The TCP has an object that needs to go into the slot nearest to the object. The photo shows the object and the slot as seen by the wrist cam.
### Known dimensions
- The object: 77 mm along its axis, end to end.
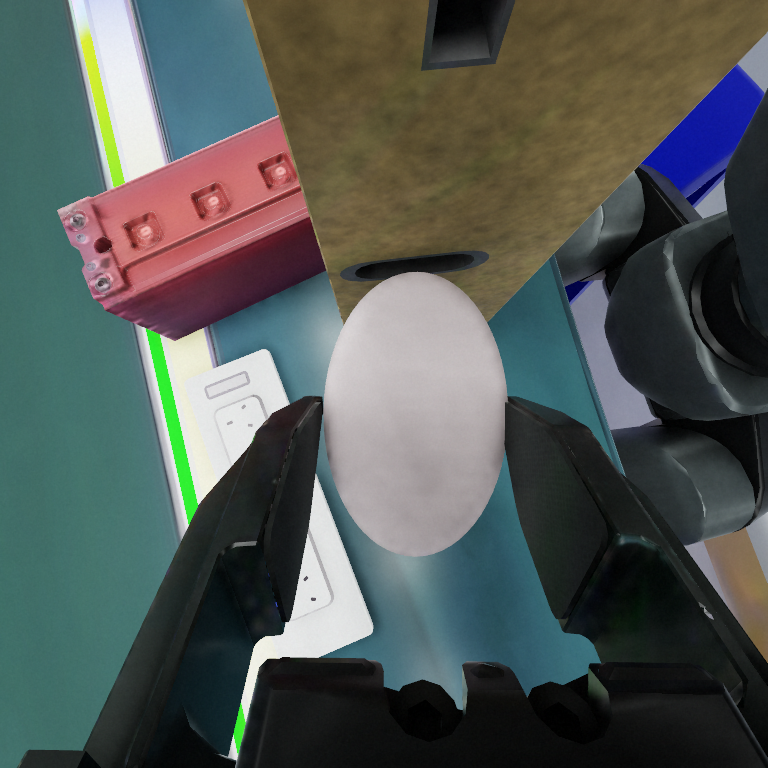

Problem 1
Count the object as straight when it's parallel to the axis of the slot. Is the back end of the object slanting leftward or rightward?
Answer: It slants leftward.

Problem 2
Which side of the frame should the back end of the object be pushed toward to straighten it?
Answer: Right

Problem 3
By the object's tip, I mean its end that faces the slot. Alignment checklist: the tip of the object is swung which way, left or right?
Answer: right

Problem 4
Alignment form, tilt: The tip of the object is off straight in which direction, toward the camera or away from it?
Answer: The tip is off straight by 3° toward the camera.

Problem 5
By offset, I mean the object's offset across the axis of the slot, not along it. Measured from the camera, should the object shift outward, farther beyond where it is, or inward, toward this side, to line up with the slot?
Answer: Outward
